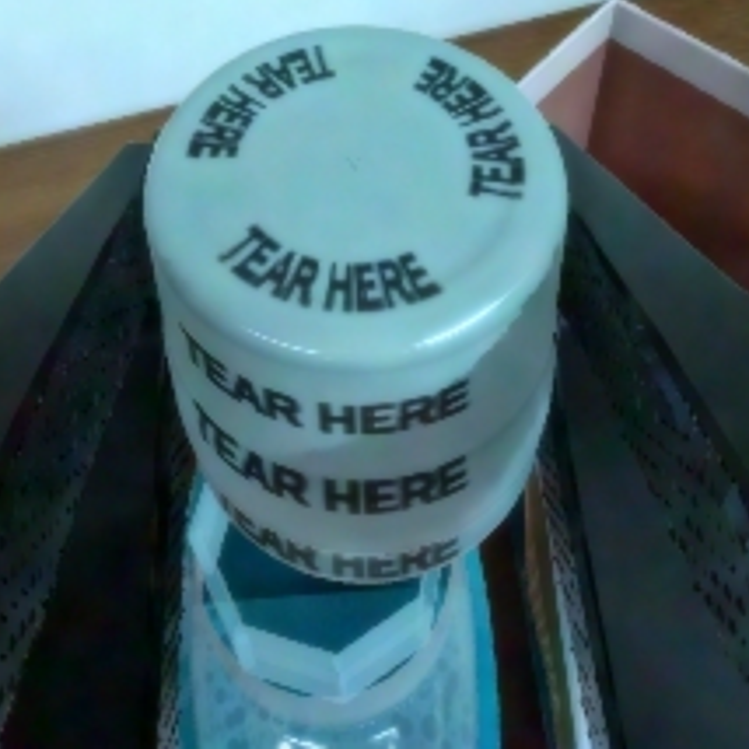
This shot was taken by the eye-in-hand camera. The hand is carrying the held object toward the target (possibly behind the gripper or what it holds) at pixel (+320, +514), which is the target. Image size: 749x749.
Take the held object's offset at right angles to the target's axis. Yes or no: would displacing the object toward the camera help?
Yes
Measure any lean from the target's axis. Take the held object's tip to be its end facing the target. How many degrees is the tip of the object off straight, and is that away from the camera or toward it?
4°, toward the camera
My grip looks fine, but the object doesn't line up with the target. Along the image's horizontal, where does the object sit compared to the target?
To the right of it.
